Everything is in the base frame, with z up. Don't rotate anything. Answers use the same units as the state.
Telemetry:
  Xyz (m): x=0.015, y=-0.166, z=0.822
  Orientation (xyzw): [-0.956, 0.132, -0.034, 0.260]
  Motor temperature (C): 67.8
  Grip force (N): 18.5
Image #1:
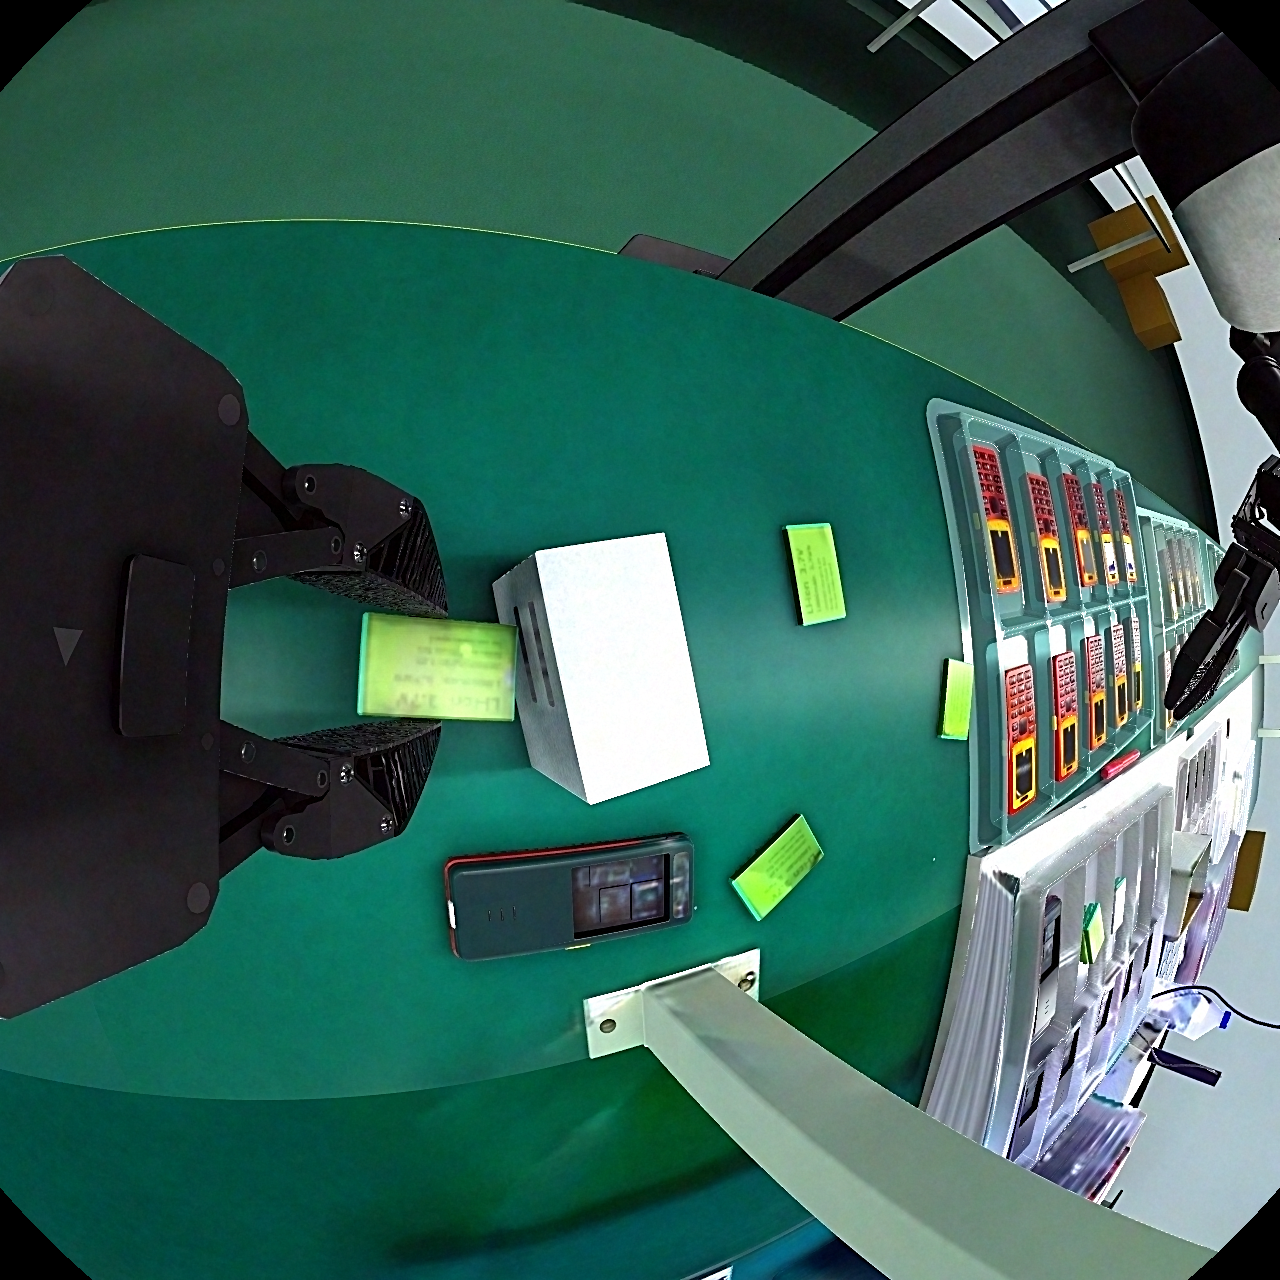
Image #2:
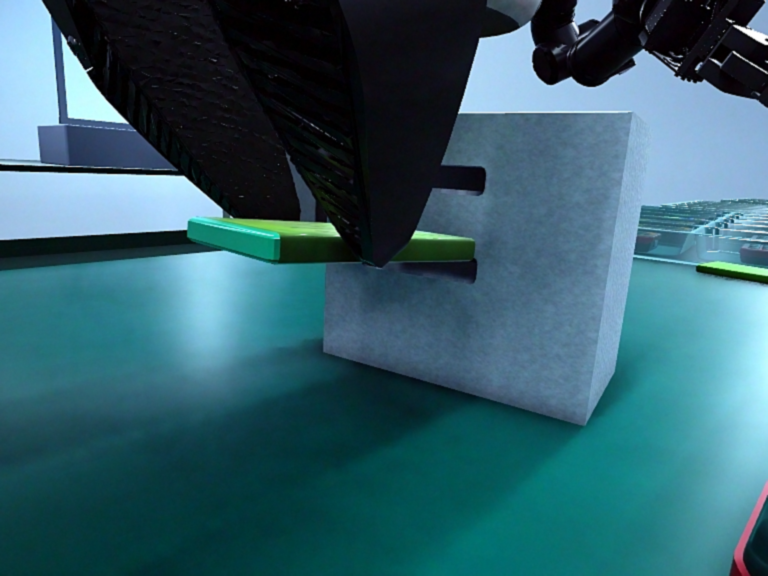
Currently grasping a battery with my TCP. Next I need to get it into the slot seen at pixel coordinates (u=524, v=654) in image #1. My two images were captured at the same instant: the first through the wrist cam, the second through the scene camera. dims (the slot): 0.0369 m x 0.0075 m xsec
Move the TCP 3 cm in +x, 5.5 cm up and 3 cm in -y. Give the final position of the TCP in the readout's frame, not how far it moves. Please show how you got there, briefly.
Now at x=0.015, y=-0.166, z=0.822
Move by x=0.030, y=-0.030, z=0.055
x: 0.015 + 0.030 = 0.045
y: -0.166 - 0.030 = -0.196
z: 0.822 + 0.055 = 0.877
=> x=0.045, y=-0.196, z=0.877
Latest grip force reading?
18.5 N
